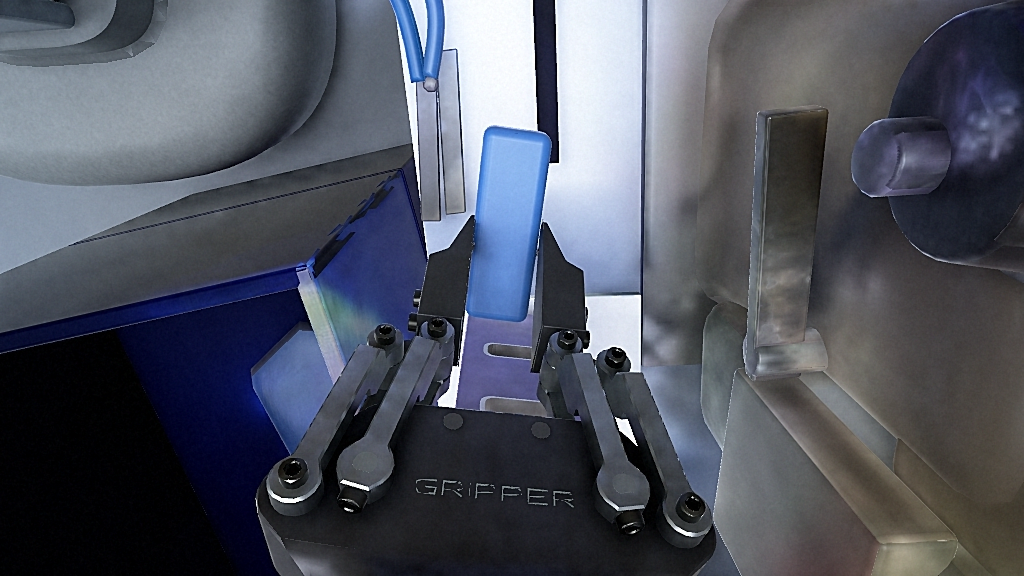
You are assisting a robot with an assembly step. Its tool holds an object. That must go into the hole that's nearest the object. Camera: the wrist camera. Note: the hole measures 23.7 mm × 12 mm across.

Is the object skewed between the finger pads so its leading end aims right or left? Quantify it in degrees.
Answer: 0.2 degrees right
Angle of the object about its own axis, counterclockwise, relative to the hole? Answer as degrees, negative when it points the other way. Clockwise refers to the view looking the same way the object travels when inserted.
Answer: +0.7
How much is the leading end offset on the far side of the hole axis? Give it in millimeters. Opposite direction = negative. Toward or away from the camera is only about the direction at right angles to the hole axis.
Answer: +8.6
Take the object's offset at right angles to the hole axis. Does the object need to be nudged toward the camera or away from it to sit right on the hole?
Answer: Toward it
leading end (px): (495,317)
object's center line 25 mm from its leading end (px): (504,252)
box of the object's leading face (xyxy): [467, 310, 524, 324]
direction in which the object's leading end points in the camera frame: [-0.13, 0.94, 0.33]
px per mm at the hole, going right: 2.7
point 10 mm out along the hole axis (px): (519,384)
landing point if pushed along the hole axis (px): (486,392)
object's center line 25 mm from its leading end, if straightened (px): (503,252)
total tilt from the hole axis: 0.8 degrees
